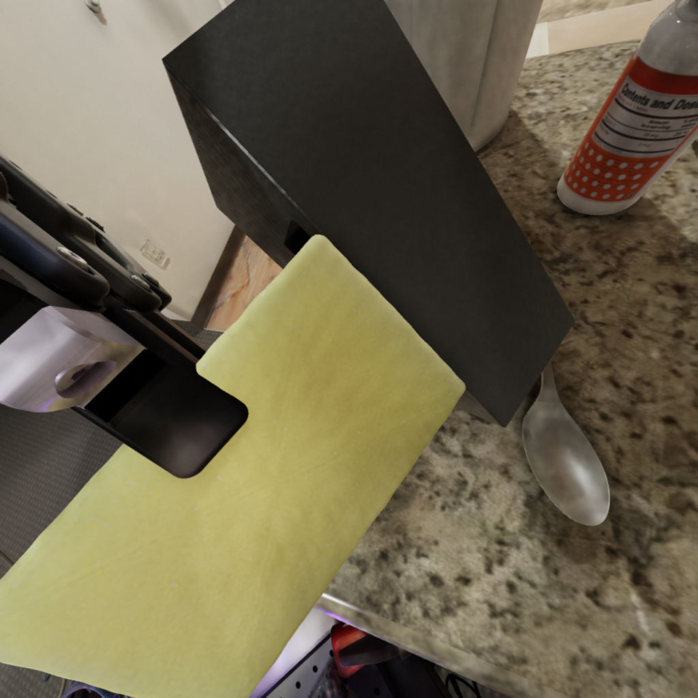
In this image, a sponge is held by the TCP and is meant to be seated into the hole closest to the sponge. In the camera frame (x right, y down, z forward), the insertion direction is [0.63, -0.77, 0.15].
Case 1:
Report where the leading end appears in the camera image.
[389, 318]
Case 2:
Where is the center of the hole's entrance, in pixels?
[360, 306]
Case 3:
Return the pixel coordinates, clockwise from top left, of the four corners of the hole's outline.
[291, 216], [438, 370], [402, 360], [283, 244]
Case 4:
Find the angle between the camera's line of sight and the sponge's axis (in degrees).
70
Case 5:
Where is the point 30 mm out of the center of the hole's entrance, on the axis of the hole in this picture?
[310, 367]
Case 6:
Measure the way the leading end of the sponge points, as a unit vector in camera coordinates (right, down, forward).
[0.63, -0.77, 0.15]
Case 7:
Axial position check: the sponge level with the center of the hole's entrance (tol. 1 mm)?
yes
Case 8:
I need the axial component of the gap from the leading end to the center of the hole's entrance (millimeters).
0.2
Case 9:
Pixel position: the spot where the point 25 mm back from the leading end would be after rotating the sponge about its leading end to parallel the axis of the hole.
[343, 375]
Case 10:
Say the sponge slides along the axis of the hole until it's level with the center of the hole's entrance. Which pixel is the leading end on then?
[390, 317]
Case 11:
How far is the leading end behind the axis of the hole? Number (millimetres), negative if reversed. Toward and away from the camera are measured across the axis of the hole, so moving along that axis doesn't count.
-11.2
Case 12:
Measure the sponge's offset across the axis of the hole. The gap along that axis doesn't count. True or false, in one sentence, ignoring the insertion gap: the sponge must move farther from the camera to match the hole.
True, it must move farther from the camera.
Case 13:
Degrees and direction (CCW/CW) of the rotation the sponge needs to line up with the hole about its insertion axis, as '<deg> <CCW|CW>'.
2 CW
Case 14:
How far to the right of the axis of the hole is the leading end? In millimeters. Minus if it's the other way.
10.7
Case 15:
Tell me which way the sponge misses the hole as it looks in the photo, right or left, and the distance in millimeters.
Right, 10.7 millimeters
